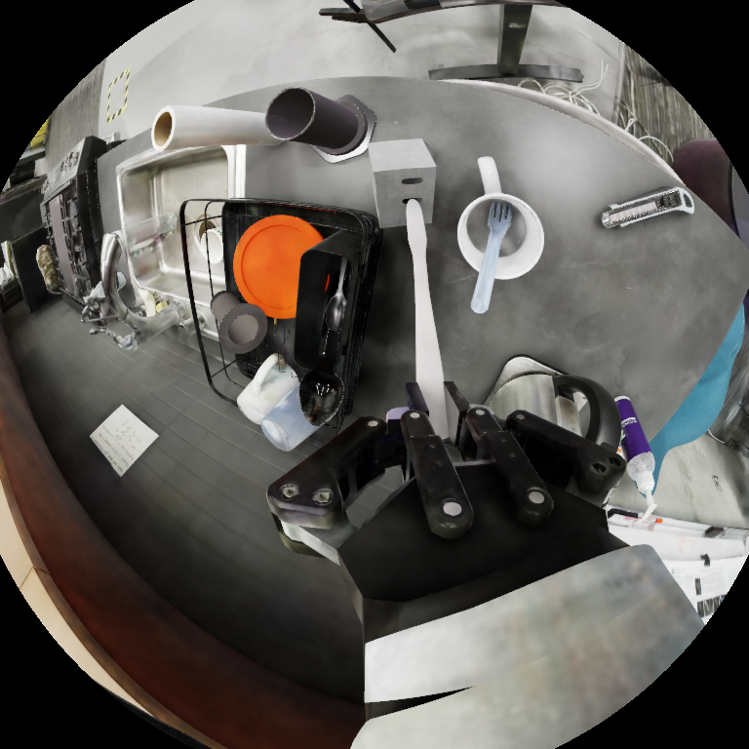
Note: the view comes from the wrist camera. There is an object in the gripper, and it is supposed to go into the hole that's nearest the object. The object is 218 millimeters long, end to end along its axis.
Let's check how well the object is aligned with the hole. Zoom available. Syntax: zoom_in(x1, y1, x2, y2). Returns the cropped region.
zoom_in(370, 160, 470, 260)
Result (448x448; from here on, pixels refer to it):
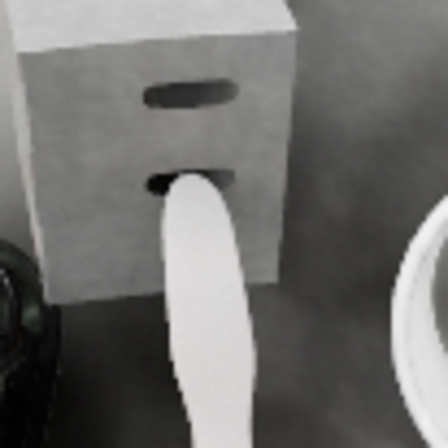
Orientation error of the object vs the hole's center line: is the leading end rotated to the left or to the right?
right
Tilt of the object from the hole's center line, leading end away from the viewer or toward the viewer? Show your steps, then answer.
If it were straight, the object would be seen about 40° from end-on
It's seen about 32° from end-on
Its rear end leans 40 - 32 = 8° toward the viewer, so its leading end points away from the viewer
Answer: away
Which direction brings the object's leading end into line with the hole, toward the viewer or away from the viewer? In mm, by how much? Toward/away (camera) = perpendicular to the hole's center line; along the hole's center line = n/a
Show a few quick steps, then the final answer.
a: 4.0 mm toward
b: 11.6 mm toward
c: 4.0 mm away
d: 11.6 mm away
Leading end at [191, 176], hole at [190, 182]
Gap along the axis ≈ 2.7 mm
Pushed straight in, it lands at [188, 169]
Its miss has a component of 13.4 px toward the viewer
Scale that way ≈ 3.39 px/mm
Offset = 13.4 / 3.39 = 4.0 mm
Answer: c
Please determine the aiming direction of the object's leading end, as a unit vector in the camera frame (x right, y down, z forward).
[0.02, -0.92, 0.39]
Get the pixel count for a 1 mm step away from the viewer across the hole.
3.4
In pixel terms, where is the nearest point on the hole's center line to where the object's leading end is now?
[192, 190]
